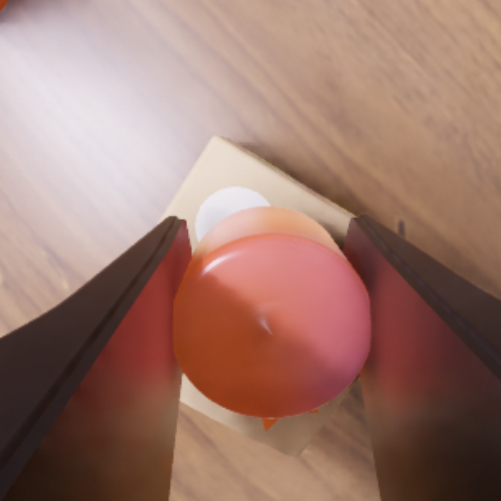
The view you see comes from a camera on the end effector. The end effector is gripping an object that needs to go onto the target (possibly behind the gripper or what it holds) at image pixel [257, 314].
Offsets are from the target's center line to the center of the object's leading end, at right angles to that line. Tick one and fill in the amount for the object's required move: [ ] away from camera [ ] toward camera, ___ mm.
Away from camera, 7 mm

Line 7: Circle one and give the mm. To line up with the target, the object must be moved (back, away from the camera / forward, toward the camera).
Back, away from the camera, 7 mm

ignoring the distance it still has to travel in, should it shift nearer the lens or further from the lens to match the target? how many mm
further from the lens, 7 mm

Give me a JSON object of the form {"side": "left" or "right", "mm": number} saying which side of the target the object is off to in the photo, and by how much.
{"side": "right", "mm": 2}
